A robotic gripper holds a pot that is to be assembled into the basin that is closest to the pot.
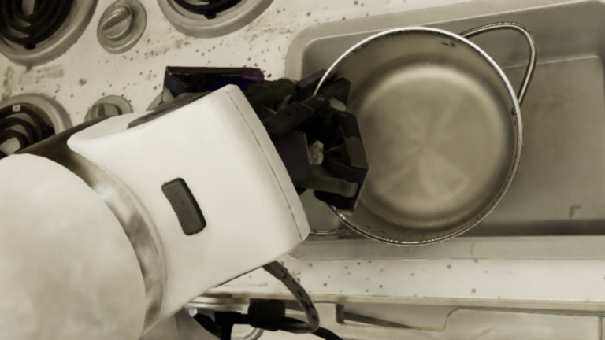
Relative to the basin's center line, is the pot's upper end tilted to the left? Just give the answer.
no
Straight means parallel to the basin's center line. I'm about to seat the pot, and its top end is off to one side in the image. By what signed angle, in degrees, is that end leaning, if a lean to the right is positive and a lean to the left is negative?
5°
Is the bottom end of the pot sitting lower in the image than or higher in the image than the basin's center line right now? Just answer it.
lower
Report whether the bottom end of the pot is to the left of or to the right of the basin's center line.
left
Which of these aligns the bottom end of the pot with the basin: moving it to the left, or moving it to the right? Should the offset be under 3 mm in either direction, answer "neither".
right
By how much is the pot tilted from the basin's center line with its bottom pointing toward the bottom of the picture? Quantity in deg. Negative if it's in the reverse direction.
-12
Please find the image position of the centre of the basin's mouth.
(444, 125)
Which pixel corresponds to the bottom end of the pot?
(424, 144)
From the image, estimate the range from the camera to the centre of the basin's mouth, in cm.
50.4 cm
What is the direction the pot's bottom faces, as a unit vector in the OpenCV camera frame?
[0.32, 0.05, 0.95]
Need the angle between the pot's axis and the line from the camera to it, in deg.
10°
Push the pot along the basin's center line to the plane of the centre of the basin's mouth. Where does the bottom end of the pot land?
(432, 153)
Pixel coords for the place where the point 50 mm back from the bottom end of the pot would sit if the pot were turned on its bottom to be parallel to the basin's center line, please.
(402, 121)
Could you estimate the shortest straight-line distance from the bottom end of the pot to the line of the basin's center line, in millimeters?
21.7 mm
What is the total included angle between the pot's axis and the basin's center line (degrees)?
13°
